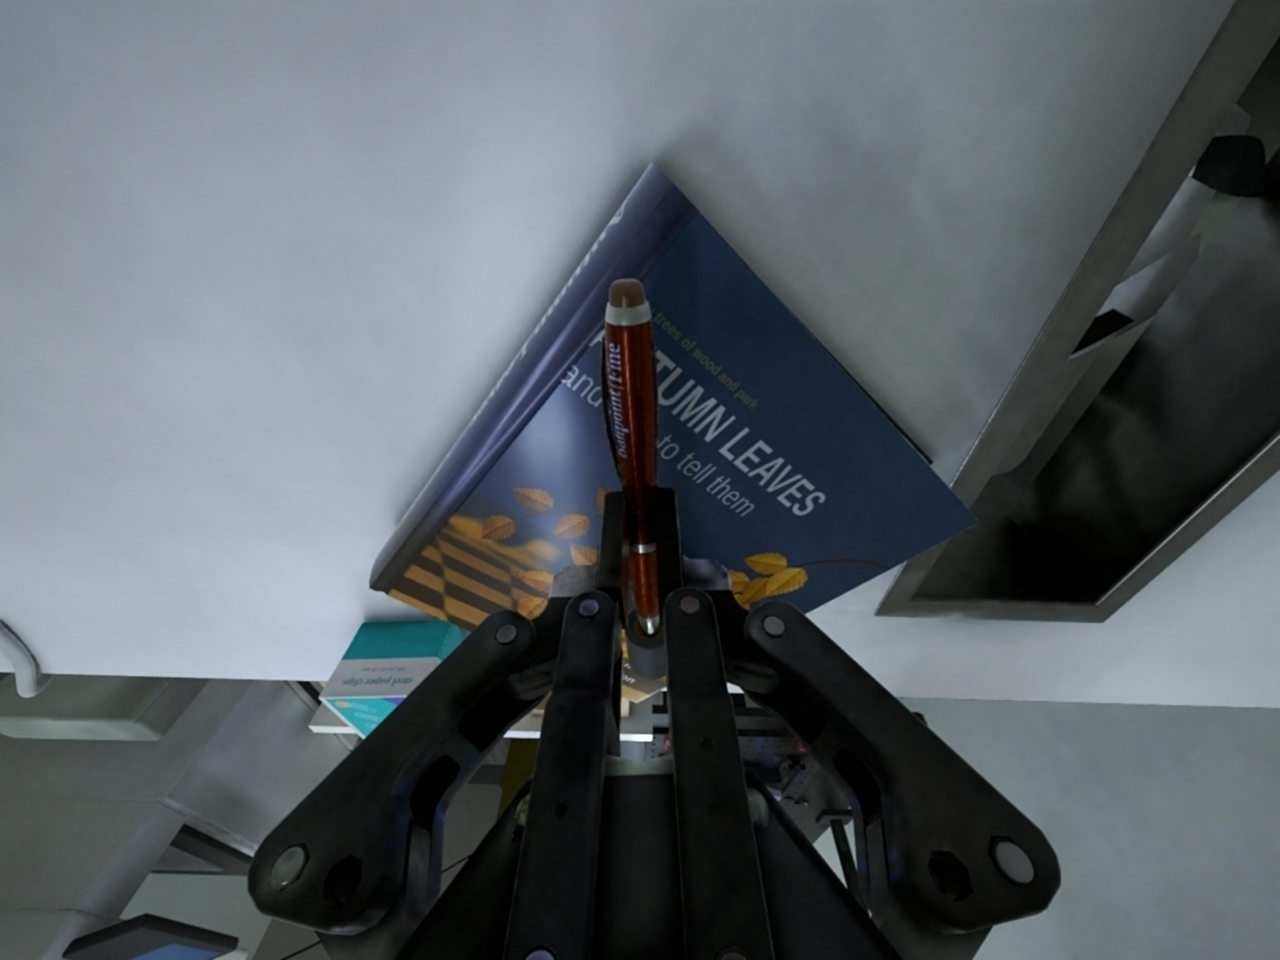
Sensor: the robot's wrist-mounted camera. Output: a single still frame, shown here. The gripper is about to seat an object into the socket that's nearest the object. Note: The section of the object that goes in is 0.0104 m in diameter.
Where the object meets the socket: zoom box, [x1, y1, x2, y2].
[580, 540, 700, 660]
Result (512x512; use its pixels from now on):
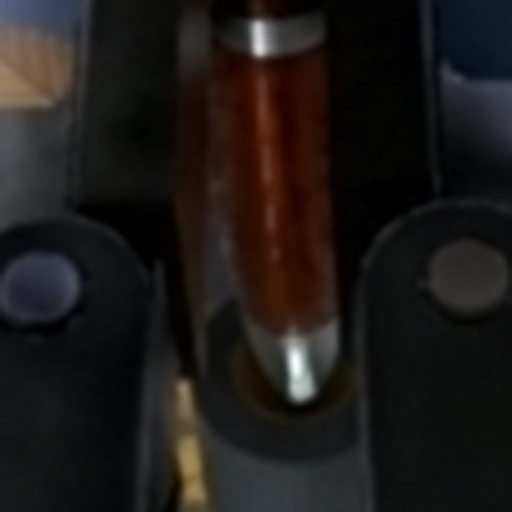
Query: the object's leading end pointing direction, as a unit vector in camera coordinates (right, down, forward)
[0.06, 0.79, 0.61]
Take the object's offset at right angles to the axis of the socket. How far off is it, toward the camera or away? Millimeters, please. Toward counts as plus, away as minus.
+4.1 mm
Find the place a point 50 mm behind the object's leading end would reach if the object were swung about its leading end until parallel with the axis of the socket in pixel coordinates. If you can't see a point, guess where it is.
[271, 25]
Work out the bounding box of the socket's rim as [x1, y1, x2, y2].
[237, 314, 356, 418]
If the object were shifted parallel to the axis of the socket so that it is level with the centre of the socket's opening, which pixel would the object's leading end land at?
[300, 401]
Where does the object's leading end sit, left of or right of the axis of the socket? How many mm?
Right, 0.1 mm
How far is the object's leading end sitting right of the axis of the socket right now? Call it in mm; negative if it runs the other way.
0.1
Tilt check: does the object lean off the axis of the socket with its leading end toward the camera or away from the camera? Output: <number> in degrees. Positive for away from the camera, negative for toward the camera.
0
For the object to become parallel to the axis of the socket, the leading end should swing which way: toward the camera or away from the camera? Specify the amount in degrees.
0°
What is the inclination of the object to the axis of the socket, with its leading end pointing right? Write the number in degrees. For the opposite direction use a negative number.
0
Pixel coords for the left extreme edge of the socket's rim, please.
[236, 369]
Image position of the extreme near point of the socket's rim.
[300, 418]
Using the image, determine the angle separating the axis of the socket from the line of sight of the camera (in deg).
34°
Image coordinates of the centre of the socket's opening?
[296, 364]
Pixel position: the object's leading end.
[298, 384]
